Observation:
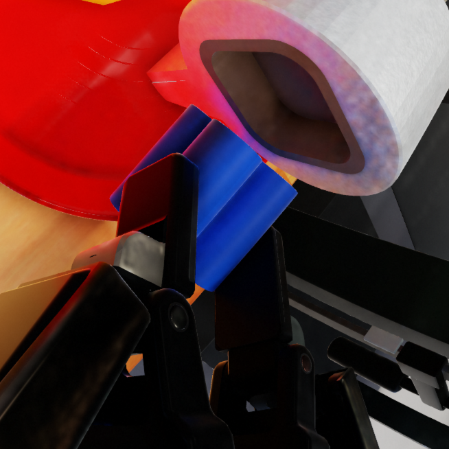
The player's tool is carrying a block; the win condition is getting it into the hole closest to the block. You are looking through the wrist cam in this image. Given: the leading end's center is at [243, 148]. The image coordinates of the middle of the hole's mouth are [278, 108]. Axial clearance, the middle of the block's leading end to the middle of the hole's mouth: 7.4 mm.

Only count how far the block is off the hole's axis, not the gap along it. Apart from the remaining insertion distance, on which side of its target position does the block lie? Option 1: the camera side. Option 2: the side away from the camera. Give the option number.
2

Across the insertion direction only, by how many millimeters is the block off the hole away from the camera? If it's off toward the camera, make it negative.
+21 mm

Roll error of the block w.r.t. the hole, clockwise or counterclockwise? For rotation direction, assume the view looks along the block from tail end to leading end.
Counterclockwise

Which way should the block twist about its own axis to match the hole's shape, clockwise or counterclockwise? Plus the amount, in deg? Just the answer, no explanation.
Clockwise, 4°

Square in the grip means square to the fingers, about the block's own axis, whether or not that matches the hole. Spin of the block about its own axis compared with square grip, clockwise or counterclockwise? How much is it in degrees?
Counterclockwise, 4°

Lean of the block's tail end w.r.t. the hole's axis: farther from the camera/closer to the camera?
Farther

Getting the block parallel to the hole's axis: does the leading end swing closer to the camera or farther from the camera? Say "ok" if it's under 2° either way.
Farther
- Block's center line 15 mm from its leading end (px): [210, 185]
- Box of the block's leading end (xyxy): [183, 98, 308, 201]
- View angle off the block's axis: 86°
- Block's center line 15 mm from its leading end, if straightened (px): [211, 184]
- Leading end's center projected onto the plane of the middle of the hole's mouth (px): [257, 131]
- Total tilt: 16°
